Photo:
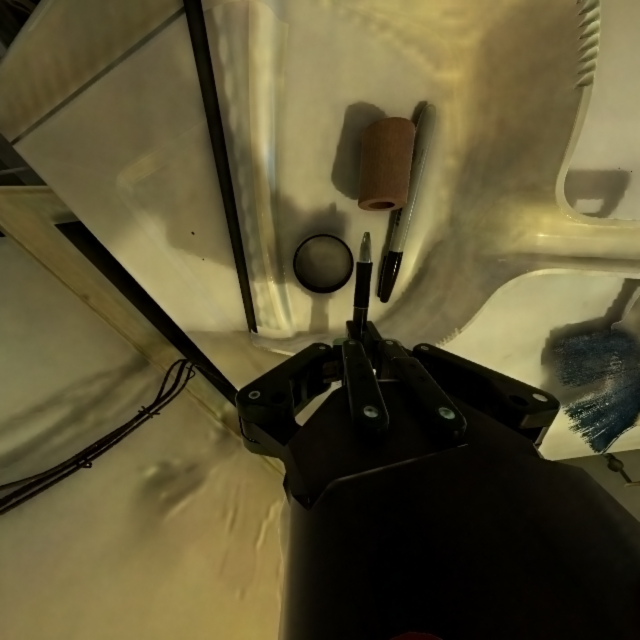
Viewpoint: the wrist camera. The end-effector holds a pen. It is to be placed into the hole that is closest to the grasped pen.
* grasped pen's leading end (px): [367, 231]
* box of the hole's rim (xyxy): [368, 201, 394, 208]
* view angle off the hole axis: 75.9°
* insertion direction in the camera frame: [0.03, -0.97, -0.25]
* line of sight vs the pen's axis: 89.3°
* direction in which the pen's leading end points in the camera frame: [0.00, -0.93, -0.37]
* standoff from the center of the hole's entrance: 17 mm
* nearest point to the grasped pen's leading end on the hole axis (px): [378, 233]
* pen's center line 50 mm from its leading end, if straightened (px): [361, 306]
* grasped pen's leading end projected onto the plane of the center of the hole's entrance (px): [369, 203]
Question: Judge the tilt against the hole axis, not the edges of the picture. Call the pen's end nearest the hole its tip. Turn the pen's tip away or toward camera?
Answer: away
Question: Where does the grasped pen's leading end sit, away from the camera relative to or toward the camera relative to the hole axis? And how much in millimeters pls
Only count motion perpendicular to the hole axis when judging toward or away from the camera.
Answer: Hard to tell from this view: somewhere between 12 mm toward and 2 mm toward. A closer look or another angle would help.
